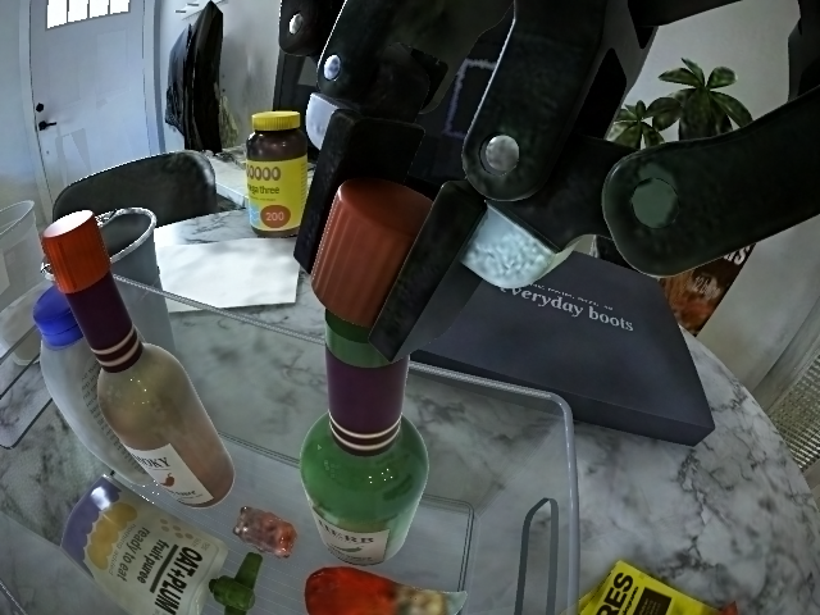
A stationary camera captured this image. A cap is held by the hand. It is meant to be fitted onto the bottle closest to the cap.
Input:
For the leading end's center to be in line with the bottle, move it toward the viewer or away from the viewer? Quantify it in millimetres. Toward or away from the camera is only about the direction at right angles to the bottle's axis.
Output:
0 mm
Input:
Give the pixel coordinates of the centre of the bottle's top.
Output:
(369, 312)
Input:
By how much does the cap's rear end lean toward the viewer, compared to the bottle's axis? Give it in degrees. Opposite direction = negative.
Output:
3
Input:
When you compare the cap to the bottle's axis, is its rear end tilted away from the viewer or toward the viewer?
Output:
toward
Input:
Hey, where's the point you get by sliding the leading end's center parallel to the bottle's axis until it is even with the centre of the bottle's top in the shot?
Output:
(362, 311)
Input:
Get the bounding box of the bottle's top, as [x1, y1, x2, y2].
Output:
[324, 286, 413, 343]
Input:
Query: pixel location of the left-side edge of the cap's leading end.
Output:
(310, 274)
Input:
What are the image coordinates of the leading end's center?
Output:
(363, 289)
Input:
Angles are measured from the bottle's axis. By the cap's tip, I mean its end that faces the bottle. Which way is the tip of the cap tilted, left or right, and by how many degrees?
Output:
Left, 16 degrees
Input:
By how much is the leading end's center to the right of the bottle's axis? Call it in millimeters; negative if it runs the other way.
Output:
-2
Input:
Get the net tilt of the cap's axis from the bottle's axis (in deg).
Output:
16 deg
